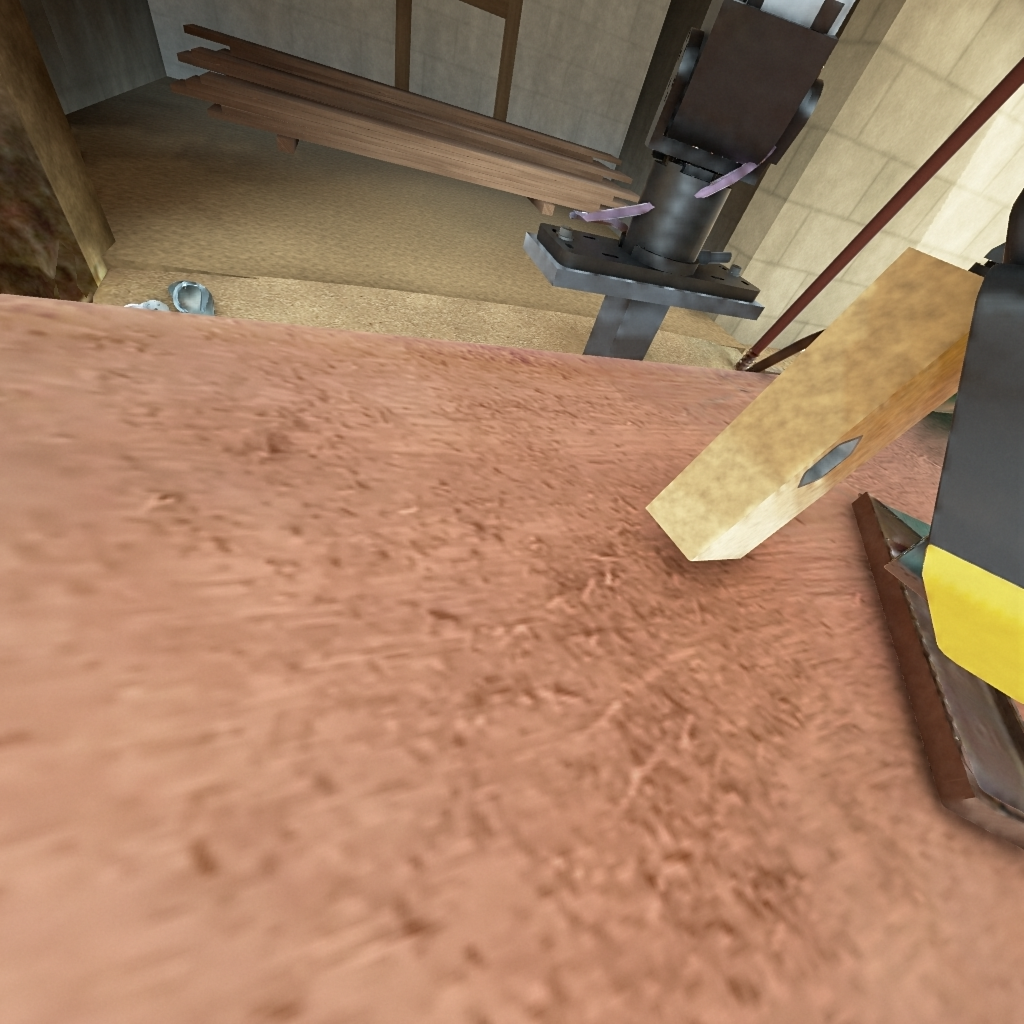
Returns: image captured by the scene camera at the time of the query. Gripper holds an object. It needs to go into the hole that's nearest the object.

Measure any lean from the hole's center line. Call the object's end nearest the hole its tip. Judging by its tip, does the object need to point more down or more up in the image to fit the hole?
up
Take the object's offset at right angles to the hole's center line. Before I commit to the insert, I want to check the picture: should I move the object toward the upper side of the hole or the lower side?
Move it toward the upper side in the picture.
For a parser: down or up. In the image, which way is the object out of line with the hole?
down
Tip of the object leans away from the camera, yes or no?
No
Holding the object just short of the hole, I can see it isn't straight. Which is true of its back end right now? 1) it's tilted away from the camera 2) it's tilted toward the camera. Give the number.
1
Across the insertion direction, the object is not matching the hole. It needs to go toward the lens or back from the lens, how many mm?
Back from the lens, 10.1 mm.
